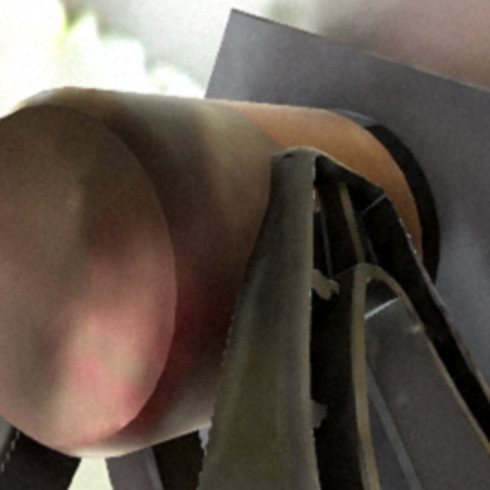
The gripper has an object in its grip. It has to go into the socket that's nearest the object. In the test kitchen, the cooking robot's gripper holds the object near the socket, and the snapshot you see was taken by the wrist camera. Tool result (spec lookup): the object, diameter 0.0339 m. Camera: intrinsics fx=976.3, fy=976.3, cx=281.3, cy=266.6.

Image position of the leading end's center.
(297, 247)

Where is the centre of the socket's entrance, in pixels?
(315, 248)

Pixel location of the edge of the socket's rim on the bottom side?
(304, 387)

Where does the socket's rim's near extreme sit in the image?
(439, 258)

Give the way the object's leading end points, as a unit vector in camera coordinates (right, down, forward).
[0.58, -0.08, 0.81]

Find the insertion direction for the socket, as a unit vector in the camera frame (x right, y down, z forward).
[0.61, 0.03, 0.79]

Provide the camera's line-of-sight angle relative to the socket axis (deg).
36°

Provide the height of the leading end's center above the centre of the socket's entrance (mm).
3.0 mm

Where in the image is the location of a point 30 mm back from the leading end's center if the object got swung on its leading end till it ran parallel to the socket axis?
(113, 233)

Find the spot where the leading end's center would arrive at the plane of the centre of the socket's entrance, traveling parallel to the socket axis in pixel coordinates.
(311, 249)

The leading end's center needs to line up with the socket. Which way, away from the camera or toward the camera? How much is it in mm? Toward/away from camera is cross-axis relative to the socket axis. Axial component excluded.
toward, 0.6 mm

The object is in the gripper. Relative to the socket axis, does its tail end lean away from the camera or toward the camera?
toward

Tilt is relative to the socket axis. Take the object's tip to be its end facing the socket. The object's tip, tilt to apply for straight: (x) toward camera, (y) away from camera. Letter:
x

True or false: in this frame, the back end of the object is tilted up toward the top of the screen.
False

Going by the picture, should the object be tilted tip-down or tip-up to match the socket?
tip-down
